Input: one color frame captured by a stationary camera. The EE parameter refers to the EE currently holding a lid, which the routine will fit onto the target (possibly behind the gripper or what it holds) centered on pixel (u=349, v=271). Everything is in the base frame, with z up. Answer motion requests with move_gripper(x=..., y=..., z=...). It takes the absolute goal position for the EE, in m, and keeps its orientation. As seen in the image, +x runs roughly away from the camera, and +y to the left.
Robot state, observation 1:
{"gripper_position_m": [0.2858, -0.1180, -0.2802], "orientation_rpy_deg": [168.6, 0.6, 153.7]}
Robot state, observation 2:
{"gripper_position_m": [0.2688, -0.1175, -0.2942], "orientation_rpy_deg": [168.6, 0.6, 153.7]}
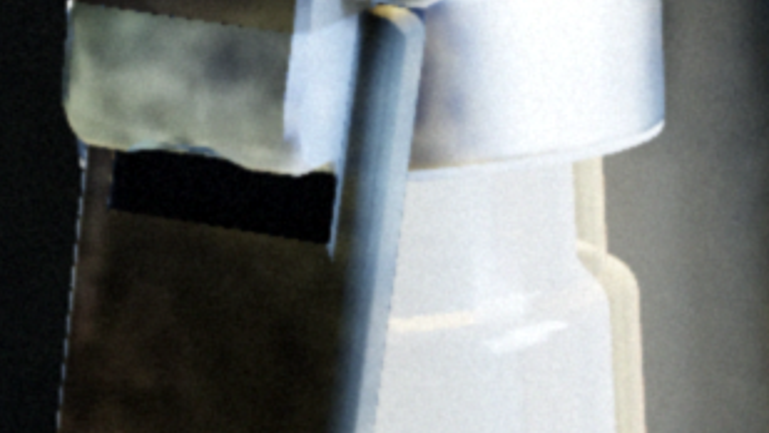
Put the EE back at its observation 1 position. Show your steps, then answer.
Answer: Now at [0.2688, -0.1175, -0.2942]
Move by [0.0170, -0.0005, 0.0140]
x: 0.2688 + 0.0170 = 0.2858
y: -0.1175 - 0.0005 = -0.1180
z: -0.2942 + 0.0140 = -0.2802
Answer: move_gripper(x=0.2858, y=-0.1180, z=-0.2802)
